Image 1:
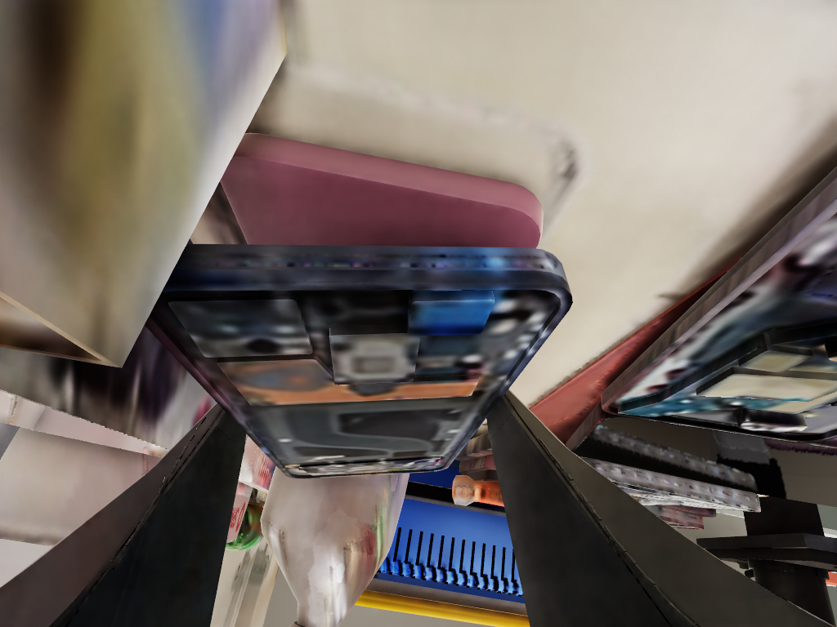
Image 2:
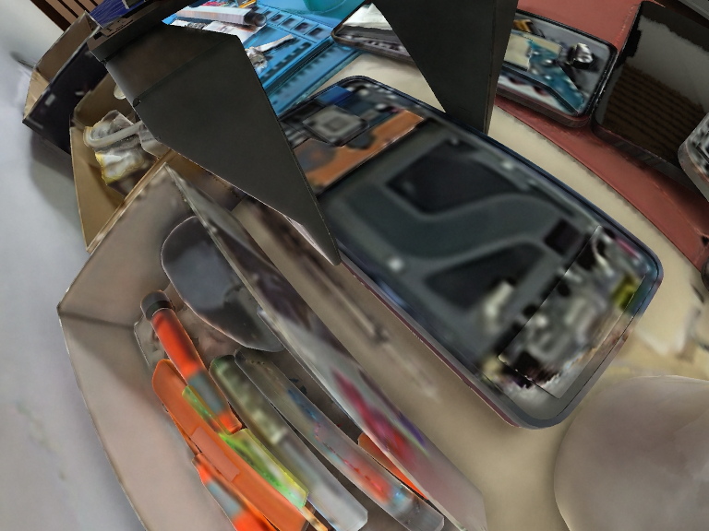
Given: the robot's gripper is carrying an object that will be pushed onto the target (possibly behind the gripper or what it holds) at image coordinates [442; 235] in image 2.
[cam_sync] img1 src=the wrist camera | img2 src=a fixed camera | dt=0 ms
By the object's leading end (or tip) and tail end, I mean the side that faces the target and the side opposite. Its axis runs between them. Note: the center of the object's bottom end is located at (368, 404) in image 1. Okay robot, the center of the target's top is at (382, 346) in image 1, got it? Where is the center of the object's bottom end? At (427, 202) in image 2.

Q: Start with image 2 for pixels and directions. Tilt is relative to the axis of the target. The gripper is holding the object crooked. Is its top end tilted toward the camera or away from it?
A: away

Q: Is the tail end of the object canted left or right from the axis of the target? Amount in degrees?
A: right, 8°

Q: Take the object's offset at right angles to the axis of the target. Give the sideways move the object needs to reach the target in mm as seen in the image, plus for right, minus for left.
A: +3 mm

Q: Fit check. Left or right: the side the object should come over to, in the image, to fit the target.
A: Right

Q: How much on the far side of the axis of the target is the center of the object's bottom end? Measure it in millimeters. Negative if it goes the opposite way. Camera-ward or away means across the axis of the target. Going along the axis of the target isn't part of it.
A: 4
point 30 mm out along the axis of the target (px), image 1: (363, 429)
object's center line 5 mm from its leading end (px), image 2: (427, 192)
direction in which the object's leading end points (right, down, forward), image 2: [0.15, 0.50, 0.85]
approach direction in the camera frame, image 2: [0.29, 0.30, 0.91]
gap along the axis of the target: 23 mm
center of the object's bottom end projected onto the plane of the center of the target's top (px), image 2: (433, 228)
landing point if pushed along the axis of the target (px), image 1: (382, 340)

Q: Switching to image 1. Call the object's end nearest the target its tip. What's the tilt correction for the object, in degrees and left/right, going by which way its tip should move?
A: 13° right

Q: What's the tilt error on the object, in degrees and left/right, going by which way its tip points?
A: 13° left
